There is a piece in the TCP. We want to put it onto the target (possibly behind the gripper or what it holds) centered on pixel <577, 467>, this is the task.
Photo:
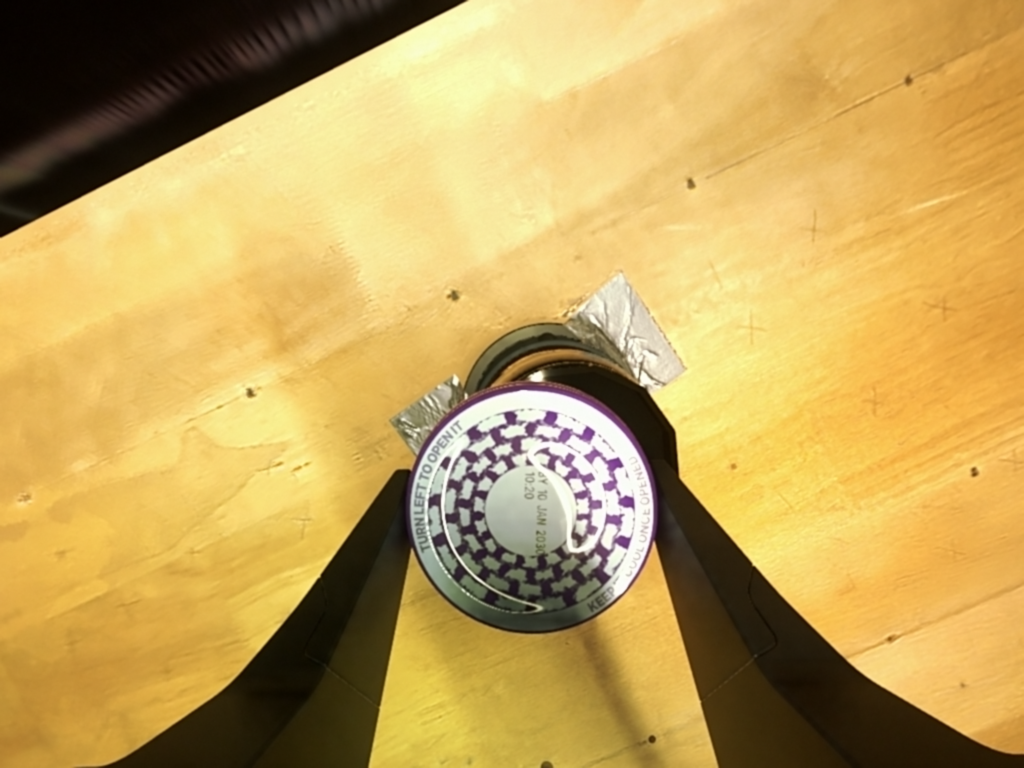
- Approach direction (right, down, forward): [0.02, -0.06, 1.00]
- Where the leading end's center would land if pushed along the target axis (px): (529, 493)
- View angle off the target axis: 16 deg
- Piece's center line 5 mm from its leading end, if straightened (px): (530, 509)
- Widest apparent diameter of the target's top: 207 px
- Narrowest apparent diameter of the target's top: 199 px

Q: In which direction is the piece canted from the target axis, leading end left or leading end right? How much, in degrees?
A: 0 deg
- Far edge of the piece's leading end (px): (563, 618)
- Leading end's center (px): (530, 502)
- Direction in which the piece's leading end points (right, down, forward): [0.03, -0.03, 1.00]

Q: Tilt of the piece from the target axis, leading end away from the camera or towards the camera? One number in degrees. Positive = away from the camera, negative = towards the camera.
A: 1

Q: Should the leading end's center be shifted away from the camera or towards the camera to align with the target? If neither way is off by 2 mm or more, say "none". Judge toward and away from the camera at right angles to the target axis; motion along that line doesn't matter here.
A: Towards

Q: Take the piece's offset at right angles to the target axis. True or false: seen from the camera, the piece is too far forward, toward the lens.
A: False
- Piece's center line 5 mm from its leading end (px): (530, 508)
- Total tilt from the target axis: 1 deg
